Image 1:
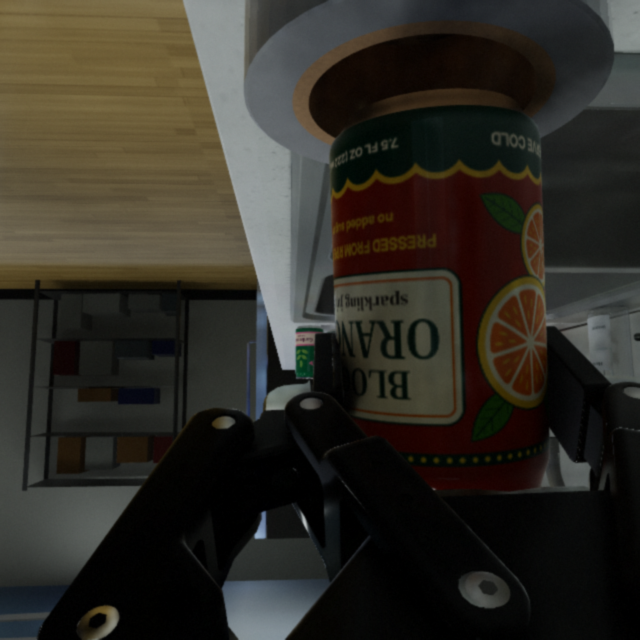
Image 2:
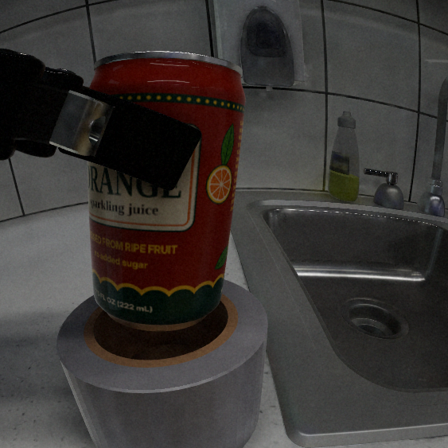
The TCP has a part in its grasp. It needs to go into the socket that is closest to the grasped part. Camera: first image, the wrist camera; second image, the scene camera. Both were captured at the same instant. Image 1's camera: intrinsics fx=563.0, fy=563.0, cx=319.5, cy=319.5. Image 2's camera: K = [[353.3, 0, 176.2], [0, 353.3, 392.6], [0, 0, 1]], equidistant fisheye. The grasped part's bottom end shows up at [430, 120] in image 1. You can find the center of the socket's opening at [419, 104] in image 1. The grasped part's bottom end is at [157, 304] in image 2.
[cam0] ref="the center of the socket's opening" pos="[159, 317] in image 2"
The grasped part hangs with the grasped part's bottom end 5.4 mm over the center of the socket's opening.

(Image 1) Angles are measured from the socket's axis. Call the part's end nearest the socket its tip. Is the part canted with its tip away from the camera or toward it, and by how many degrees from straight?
Tip toward the camera, 8°
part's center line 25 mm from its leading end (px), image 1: [432, 209]
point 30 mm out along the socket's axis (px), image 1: [422, 205]
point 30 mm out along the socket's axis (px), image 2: [151, 257]
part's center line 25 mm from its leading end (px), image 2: [158, 253]
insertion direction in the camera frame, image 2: [0.09, 0.71, 0.70]
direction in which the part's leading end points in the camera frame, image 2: [-0.05, 0.74, 0.68]
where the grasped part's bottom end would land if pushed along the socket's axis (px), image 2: [158, 314]
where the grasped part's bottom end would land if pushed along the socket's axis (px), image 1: [429, 102]
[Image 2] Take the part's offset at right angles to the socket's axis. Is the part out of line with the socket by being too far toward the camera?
No
